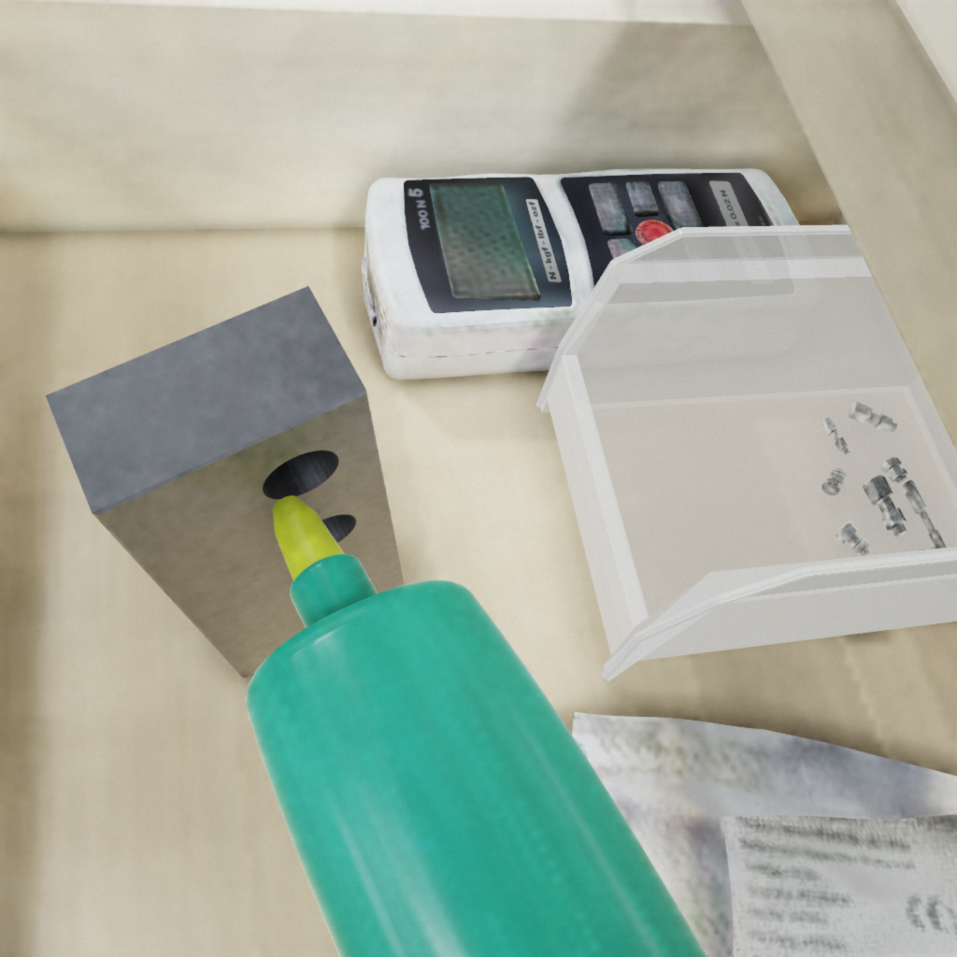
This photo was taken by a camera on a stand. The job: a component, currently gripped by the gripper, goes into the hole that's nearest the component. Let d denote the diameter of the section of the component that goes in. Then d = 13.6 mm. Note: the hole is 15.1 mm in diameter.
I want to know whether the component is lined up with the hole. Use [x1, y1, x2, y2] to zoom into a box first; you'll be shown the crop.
[110, 440, 440, 770]
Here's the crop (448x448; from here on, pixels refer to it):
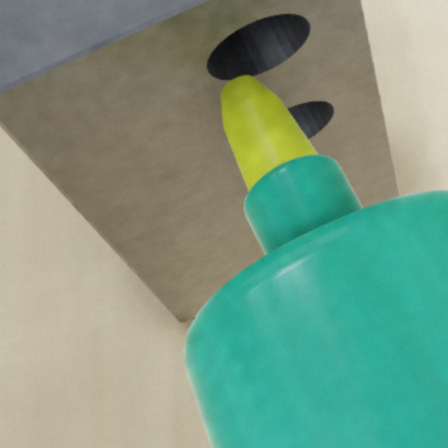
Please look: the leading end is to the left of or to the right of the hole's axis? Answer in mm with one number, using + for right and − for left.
-4.9
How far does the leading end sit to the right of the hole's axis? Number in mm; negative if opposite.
-4.9
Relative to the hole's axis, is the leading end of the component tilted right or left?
Left
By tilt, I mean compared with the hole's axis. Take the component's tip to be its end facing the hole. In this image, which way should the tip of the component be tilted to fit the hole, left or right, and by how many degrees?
Right, 2 degrees
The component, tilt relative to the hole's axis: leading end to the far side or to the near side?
Far side
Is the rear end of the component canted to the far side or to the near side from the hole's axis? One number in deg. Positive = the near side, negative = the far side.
5
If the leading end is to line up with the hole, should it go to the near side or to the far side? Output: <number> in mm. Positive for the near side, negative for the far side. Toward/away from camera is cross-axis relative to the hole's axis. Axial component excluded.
2.1
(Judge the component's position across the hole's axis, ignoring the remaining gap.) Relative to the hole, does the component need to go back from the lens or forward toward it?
Forward toward the lens, 2.1 mm.
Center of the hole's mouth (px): (259, 47)
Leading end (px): (237, 86)
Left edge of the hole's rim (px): (208, 72)
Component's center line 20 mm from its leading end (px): (300, 204)
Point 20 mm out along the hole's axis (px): (321, 170)
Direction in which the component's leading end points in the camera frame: [-0.49, -0.75, 0.44]
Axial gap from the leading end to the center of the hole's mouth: 2.8 mm
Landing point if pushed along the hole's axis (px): (229, 69)
